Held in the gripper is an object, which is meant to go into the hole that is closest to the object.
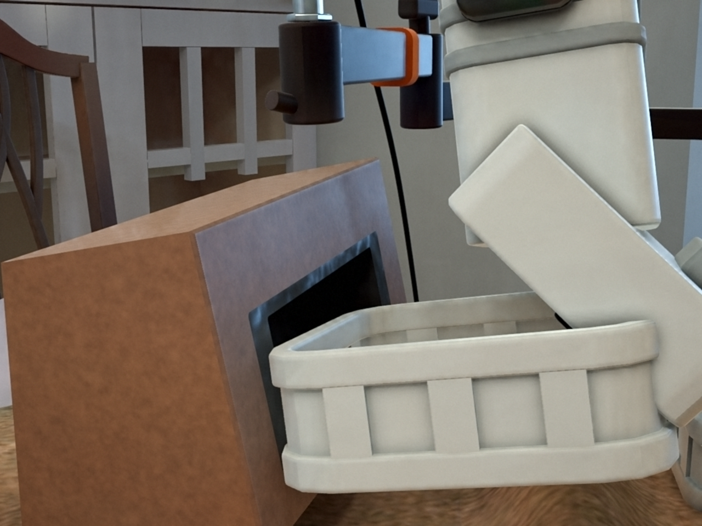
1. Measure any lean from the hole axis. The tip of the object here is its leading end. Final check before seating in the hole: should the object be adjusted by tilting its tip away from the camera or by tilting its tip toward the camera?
It should be adjusted by tilting its tip 3° away from the camera.

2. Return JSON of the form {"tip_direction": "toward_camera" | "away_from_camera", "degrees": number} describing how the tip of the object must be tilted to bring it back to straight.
{"tip_direction": "away_from_camera", "degrees": 3}

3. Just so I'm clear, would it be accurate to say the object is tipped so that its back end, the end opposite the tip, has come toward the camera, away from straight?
No

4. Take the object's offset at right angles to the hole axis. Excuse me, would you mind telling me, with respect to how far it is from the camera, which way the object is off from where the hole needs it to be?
Too near the camera

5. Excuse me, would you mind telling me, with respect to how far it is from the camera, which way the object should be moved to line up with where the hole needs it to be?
Farther from the camera

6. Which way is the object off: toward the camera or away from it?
Toward the camera, 27.3 mm.

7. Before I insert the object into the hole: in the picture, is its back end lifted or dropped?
Dropped

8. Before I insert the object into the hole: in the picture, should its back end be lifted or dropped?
Lifted

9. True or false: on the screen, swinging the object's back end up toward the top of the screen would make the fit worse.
False

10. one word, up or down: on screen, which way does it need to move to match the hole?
up

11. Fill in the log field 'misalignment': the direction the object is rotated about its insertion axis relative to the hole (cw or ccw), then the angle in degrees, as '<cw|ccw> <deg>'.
cw 7
